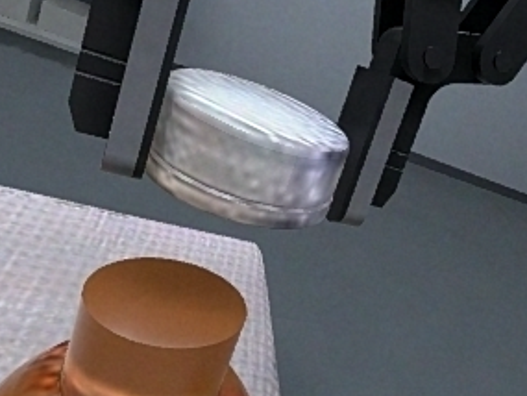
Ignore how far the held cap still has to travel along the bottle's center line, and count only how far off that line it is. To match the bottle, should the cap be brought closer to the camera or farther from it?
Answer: Closer
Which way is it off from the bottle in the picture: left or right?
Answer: Right
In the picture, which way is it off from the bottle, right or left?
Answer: right
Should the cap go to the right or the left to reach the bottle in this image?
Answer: The left
